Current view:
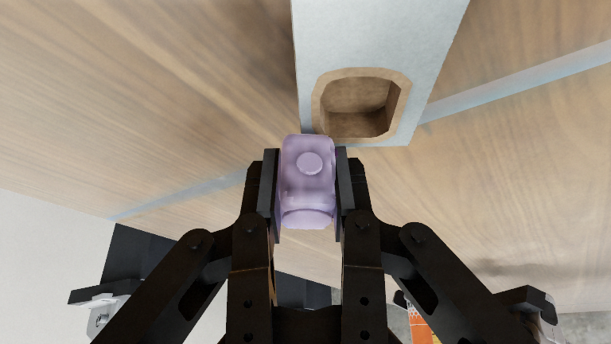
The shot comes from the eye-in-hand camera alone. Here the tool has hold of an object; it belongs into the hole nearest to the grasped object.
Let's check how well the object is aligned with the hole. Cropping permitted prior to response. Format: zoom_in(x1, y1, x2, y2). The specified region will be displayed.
zoom_in(120, 0, 430, 310)
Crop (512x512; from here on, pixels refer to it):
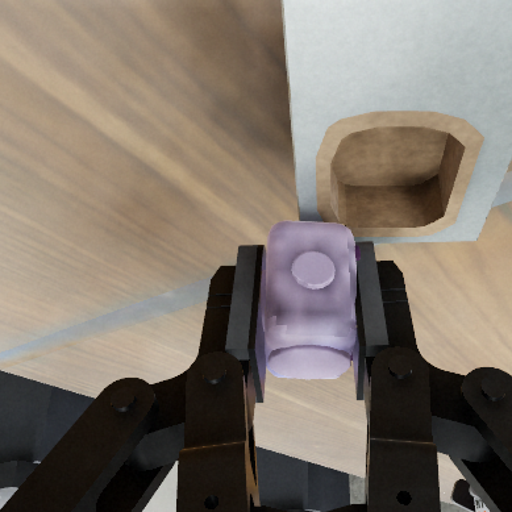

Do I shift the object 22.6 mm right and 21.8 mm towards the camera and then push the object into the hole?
Yes. It's already straight, so go ahead.

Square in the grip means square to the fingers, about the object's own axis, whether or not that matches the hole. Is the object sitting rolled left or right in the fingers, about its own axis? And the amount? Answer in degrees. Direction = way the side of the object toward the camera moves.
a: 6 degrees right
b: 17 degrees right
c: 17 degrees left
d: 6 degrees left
a

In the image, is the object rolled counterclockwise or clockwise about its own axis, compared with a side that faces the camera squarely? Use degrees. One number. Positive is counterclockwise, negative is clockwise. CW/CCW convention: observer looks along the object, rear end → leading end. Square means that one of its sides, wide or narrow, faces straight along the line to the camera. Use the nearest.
-4
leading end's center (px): [307, 249]
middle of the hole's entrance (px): [392, 183]
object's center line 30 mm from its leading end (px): [309, 350]
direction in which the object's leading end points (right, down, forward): [-0.01, -0.87, 0.50]
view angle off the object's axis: 57 degrees
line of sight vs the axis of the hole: 52 degrees
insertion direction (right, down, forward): [-0.01, -0.88, 0.47]
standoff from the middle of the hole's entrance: 4.0 mm
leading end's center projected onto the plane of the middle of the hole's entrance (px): [307, 237]
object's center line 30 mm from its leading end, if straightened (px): [308, 351]
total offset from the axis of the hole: 31.4 mm
